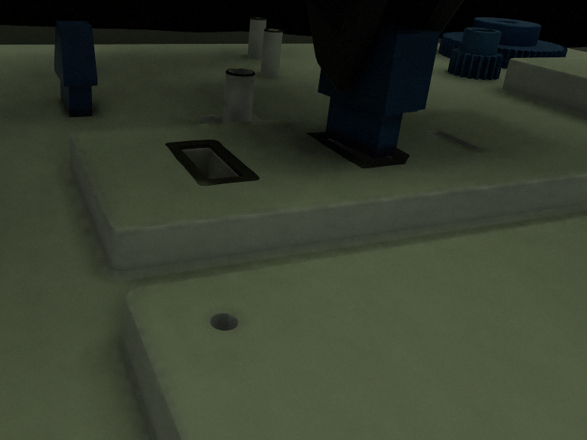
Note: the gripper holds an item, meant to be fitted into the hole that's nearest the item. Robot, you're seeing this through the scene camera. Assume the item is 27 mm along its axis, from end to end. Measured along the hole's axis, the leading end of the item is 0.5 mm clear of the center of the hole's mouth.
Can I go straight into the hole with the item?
Yes. It's lined up and straight, so push it straight in.
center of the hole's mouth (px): (361, 146)
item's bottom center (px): (362, 144)
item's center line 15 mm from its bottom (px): (371, 80)
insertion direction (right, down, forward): [-0.06, 0.93, 0.37]
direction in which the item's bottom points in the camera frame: [-0.05, 0.93, 0.37]
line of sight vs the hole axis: 72°
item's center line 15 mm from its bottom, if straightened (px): (372, 80)
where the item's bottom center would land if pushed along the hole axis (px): (361, 146)
